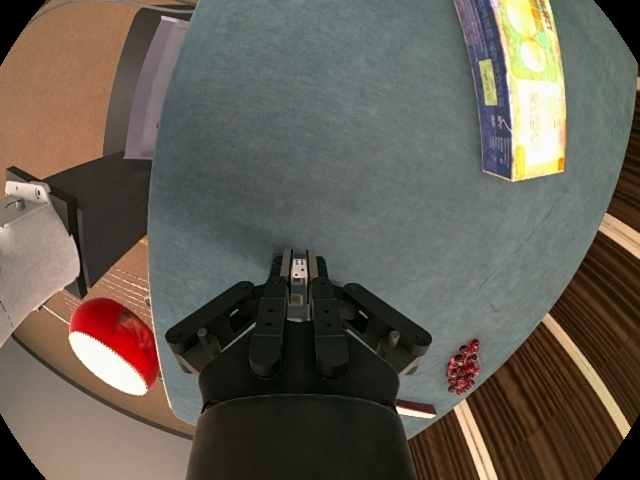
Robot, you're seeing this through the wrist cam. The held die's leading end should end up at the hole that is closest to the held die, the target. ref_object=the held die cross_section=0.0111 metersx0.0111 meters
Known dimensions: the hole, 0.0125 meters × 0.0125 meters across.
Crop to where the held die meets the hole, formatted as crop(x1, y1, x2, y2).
crop(250, 230, 350, 330)
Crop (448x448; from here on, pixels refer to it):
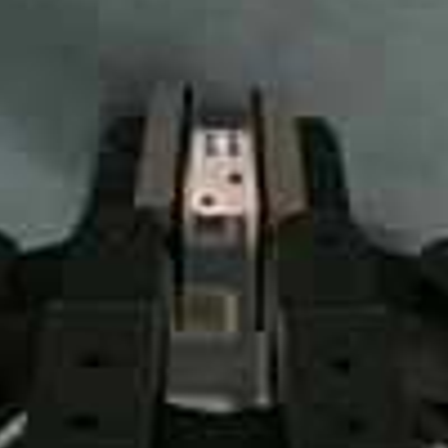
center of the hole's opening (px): [195, 314]
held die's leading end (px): [220, 199]
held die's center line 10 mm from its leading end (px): [221, 149]
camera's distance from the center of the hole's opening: 19.9 cm
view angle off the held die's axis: 56°
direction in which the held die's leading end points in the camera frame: [-0.06, 0.90, 0.44]
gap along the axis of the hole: 20.5 mm
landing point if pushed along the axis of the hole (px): [218, 292]
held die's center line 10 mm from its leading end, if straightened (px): [221, 149]
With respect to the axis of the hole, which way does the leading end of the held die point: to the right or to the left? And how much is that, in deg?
right, 1°
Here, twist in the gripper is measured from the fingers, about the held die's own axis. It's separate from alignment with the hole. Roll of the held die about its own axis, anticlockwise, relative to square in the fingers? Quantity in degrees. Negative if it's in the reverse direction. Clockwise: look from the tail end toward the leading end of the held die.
1
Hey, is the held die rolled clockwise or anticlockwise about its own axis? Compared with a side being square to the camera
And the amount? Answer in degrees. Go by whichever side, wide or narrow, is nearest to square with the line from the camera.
anticlockwise, 1°
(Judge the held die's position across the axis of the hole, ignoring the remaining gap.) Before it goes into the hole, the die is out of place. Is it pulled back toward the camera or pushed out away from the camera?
Pushed out
